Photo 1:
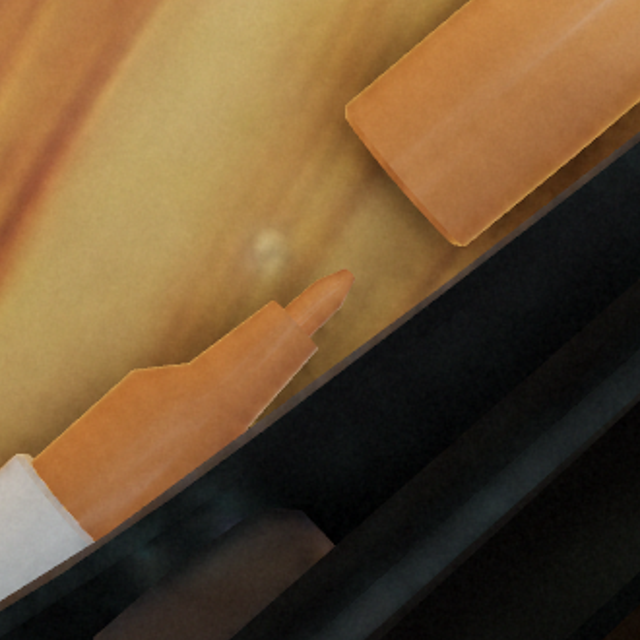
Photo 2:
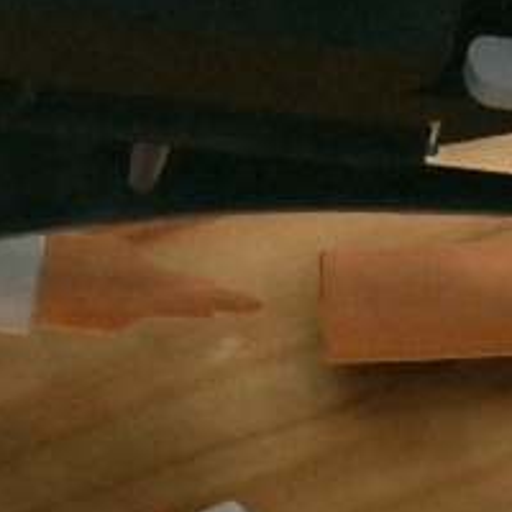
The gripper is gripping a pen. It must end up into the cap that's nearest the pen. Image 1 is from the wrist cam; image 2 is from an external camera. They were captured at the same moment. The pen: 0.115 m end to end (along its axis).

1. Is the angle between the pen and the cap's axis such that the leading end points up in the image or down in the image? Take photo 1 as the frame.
up
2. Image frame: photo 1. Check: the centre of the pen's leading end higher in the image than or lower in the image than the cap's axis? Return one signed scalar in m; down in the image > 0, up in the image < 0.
0.003
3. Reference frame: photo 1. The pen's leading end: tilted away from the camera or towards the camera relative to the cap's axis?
away
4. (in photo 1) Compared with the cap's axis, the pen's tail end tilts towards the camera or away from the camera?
towards
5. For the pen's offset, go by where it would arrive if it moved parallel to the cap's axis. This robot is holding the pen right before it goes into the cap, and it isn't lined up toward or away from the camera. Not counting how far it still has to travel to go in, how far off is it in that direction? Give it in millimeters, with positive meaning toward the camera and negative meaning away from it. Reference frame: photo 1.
+2 mm
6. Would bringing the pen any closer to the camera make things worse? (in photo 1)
Yes
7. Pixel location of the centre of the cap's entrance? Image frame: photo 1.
[400, 179]
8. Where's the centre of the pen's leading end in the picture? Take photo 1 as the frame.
[350, 273]
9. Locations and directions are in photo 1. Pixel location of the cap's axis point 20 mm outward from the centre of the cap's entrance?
[177, 366]
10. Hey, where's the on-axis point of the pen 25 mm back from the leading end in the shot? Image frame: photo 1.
[72, 529]
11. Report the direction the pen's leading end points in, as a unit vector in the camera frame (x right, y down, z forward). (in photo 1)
[0.74, -0.67, 0.07]
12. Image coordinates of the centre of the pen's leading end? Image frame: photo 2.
[260, 305]
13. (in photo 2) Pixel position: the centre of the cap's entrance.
[322, 305]
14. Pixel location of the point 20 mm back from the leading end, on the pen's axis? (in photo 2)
[75, 281]
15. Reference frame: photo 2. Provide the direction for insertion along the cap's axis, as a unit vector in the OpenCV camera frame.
[1.00, -0.03, -0.08]
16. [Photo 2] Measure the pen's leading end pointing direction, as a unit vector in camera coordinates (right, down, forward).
[0.99, 0.12, 0.07]
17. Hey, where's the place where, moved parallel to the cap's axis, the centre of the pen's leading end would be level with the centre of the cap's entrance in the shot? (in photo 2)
[321, 303]
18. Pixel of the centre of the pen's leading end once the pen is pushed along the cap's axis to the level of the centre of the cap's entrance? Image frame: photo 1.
[425, 211]
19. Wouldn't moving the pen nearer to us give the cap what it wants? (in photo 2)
No
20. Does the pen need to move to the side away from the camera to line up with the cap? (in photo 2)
Yes
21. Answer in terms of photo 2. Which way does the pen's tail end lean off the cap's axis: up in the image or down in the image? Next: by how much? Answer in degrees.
up, 9°
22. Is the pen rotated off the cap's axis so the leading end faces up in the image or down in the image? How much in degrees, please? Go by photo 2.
down, 9°
